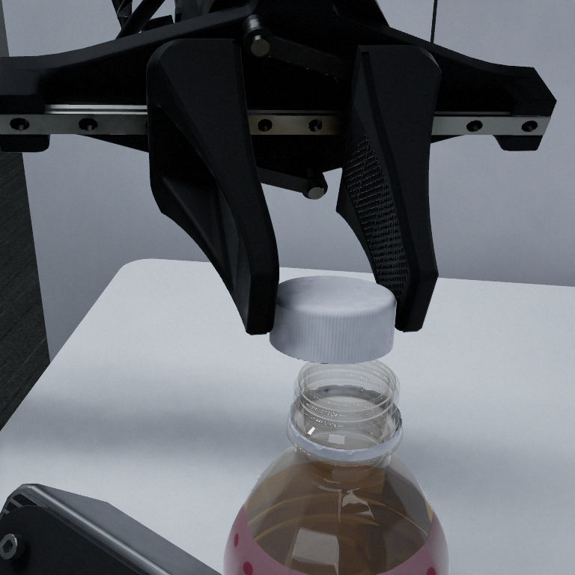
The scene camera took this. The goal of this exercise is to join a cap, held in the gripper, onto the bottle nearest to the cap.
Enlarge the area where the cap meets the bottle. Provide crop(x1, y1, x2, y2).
crop(260, 210, 510, 460)
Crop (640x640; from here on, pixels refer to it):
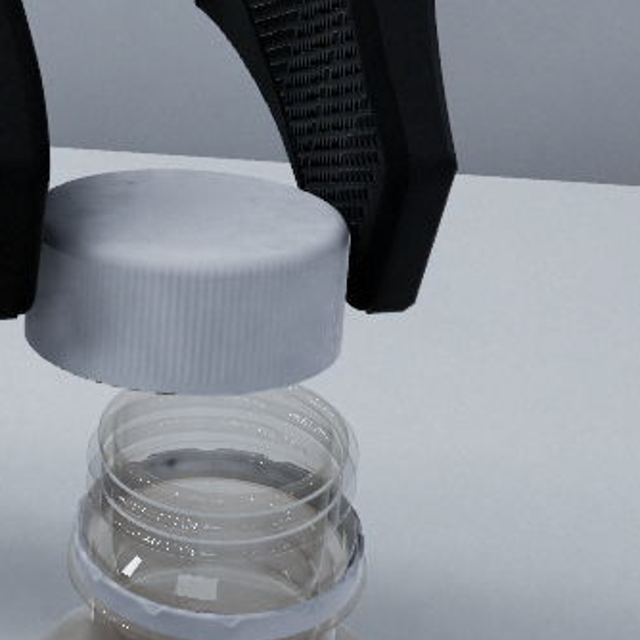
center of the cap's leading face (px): (182, 337)
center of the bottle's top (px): (225, 428)
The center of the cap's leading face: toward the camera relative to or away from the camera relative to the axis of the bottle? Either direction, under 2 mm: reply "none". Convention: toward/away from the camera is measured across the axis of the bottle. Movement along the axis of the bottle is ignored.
toward
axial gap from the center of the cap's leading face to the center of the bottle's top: 12.2 mm
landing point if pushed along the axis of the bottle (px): (177, 445)
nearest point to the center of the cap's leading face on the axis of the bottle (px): (231, 321)
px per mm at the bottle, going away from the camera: 5.4
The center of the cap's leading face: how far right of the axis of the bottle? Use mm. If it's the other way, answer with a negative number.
-4.7
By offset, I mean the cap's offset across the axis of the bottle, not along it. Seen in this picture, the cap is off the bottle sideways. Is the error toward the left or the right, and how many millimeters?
Toward the left, 4.7 mm
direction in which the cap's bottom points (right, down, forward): [-0.04, 0.96, 0.29]
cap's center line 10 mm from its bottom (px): (187, 237)
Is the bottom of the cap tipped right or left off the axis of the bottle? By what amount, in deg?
0°
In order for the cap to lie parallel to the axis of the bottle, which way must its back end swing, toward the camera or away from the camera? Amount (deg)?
10° toward
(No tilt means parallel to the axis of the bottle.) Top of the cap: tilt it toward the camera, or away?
Toward
